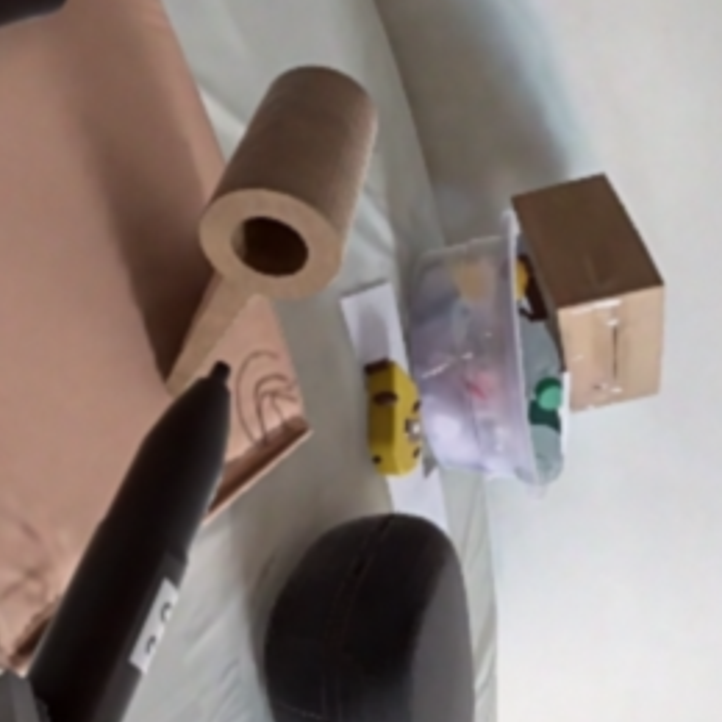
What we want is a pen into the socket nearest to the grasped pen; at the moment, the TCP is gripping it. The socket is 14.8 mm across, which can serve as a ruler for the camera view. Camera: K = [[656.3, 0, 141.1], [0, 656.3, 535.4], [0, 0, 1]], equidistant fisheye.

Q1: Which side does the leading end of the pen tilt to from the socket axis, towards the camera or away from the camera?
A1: away
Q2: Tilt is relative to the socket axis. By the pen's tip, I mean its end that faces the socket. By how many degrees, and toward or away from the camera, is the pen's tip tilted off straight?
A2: 3 degrees, away from the camera.
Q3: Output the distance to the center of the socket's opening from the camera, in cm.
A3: 12.6 cm
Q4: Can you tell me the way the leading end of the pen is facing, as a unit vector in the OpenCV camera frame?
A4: [0.38, -0.85, 0.37]
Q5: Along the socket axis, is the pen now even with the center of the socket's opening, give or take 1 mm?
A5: no
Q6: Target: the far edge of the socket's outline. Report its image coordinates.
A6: (259, 273)
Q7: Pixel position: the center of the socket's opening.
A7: (269, 247)
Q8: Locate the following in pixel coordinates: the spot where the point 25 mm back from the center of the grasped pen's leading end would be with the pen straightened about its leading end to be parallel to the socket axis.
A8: (178, 481)
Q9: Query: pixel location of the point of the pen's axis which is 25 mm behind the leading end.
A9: (173, 476)
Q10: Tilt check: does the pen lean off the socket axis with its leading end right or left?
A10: right
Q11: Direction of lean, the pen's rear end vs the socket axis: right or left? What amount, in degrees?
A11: 2° left
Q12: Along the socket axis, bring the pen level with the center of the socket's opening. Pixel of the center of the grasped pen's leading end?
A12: (259, 274)
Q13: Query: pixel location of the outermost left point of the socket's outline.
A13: (231, 233)
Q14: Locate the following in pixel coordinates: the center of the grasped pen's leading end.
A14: (225, 361)
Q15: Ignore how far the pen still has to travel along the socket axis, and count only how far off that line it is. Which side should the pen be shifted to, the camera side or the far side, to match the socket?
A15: The camera side, 7.9 mm.
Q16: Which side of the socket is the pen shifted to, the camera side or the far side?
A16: The far side, 7.9 mm.
